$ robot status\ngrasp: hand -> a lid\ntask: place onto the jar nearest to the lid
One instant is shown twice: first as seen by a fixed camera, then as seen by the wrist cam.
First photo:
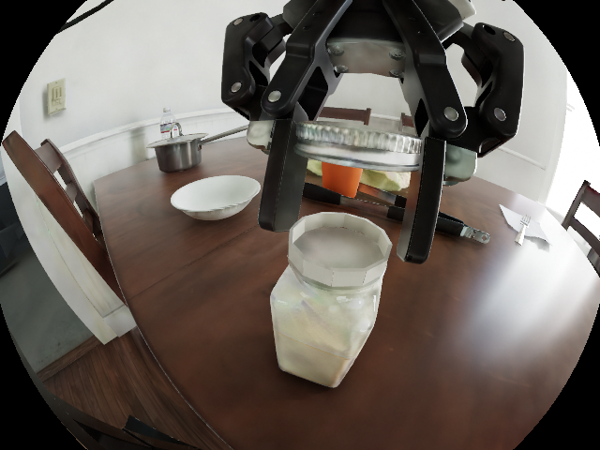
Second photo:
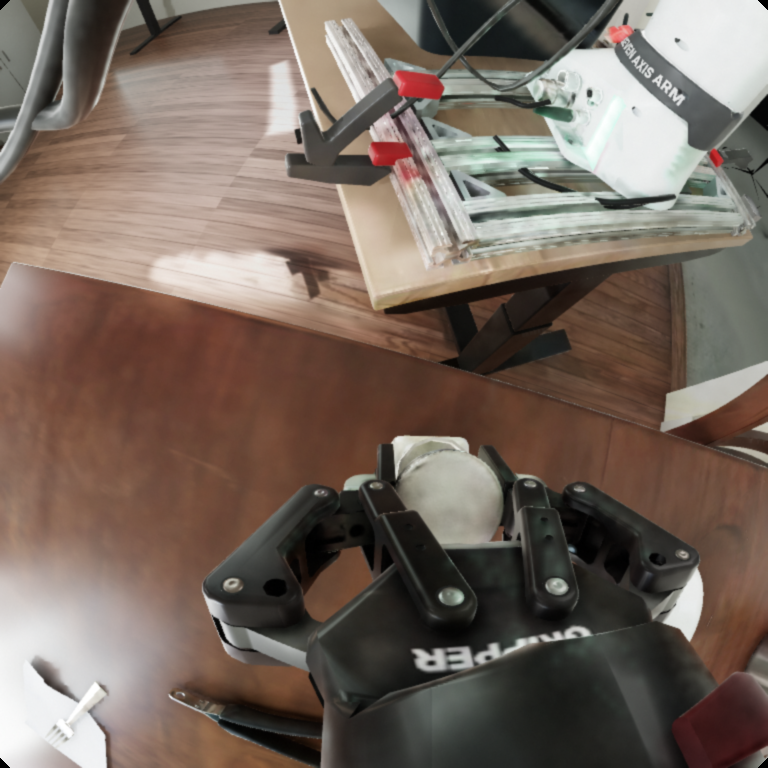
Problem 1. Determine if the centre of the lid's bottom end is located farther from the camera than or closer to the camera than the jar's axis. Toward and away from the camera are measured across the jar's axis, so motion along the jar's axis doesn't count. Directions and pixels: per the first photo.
farther
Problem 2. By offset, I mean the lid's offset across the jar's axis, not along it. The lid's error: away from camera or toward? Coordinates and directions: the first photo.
Away from the camera.
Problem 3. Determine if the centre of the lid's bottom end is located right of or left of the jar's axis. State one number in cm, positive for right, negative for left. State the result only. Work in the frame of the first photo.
0.2
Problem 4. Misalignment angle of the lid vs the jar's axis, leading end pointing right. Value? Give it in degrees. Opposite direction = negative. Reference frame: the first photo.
-1
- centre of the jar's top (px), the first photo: (340, 235)
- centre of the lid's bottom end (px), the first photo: (357, 154)
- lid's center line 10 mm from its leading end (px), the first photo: (360, 126)
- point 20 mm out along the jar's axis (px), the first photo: (348, 183)
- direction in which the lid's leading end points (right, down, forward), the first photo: [-0.04, 0.86, 0.50]
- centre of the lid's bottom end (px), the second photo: (445, 504)
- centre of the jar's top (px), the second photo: (437, 477)
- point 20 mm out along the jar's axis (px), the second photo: (444, 479)
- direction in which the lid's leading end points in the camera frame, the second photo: [-0.01, 0.20, 0.98]
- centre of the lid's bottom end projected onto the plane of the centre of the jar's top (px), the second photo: (434, 497)
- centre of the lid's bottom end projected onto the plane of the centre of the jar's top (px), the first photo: (348, 224)
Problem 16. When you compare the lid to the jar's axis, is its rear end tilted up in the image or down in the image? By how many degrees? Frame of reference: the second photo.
down, 1°
